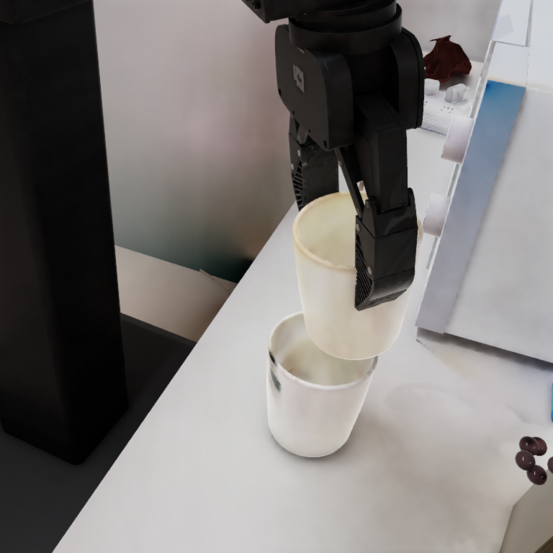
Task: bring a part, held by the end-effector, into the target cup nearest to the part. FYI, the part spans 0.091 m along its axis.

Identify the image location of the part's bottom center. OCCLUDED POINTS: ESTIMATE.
[352, 327]

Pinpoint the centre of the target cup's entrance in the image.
[323, 345]

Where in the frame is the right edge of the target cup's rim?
[374, 356]

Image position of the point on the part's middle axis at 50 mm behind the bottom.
[355, 275]

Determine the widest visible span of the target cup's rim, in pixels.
105 px

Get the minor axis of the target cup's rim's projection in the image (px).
72 px

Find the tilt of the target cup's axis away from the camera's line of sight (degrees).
46°

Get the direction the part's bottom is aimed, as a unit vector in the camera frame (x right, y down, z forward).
[0.05, 0.75, 0.66]

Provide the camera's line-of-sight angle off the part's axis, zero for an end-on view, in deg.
44°

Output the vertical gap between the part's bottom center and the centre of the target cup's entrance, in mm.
17.3 mm

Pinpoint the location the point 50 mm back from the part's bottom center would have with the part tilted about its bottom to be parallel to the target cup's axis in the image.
[364, 272]

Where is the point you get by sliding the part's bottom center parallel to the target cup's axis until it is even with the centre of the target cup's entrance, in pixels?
[348, 344]

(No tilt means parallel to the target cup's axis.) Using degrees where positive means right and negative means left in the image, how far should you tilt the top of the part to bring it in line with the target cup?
7°

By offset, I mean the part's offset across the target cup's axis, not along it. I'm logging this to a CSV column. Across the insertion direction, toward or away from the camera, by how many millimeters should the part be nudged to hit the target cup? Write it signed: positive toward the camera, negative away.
7.5

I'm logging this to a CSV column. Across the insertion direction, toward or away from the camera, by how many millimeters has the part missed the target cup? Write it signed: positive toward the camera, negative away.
-7.5

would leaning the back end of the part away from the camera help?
yes

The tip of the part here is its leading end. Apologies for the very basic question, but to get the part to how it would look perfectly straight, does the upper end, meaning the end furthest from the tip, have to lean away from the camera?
Yes

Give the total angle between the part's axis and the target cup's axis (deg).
8°
